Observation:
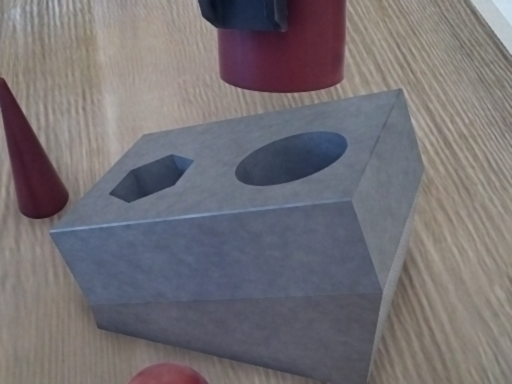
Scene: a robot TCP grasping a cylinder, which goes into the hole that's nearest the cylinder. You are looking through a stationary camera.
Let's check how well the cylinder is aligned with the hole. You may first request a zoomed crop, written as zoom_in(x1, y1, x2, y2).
zoom_in(150, 0, 450, 300)
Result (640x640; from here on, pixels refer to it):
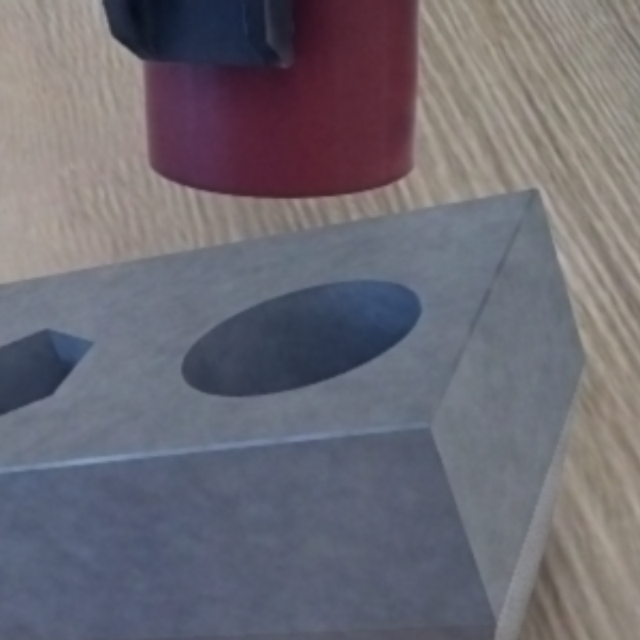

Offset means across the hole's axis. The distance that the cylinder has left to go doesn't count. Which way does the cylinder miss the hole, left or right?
right

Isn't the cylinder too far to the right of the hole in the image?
Yes

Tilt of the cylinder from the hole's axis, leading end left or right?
left

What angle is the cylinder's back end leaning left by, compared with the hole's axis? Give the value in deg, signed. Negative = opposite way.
-18.0

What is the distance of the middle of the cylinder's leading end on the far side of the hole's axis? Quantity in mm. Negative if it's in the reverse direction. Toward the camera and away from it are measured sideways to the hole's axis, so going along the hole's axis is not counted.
-5.6

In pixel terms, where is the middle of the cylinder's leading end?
(280, 163)

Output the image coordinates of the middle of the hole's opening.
(298, 336)

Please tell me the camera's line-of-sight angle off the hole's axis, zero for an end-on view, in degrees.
65.7°

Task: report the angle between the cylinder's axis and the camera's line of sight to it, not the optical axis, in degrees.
71.8°

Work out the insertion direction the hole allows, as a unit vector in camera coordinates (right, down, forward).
[0.34, 0.83, 0.44]

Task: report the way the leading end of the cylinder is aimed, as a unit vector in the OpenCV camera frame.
[0.03, 0.89, 0.46]

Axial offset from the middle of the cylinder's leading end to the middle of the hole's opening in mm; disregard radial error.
30.9 mm

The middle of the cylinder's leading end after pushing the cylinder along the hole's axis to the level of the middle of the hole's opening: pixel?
(341, 335)
